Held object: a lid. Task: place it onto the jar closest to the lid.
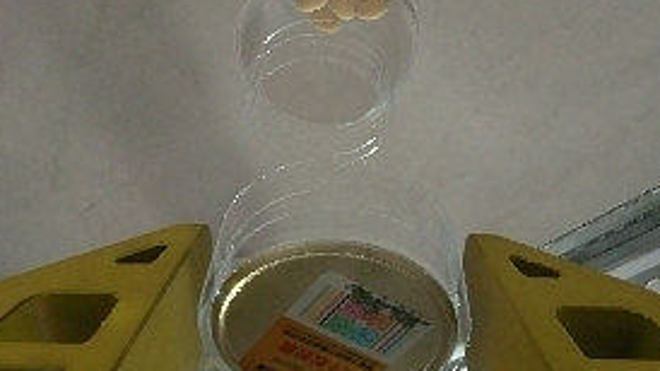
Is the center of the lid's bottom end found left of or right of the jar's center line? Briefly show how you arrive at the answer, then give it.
Leading end at (338, 252), jar at (316, 118)
Gap along the axis ≈ 38.2 mm
Pushed straight on, it lands at (346, 114)
Its miss has a component of 29.4 px right
Scale that way ≈ 4.53 px/mm
Offset = 29.4 / 4.53 = 6.5 mm
Answer: Right
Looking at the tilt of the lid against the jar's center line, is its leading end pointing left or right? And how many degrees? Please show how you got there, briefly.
Leading end at (338, 252)
10 mm back along its center line: (335, 305)
If it were straight, that would be at (334, 306)
The difference has a component of 0.1 px left
At about 6.76 px/mm, that's 0.1 / 6.76 = 0.0 mm
Its rear end leans asin(0.0 / 10) = 0° that way
Answer: 0°
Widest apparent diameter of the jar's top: 151 px
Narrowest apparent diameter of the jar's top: 122 px
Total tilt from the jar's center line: 2°
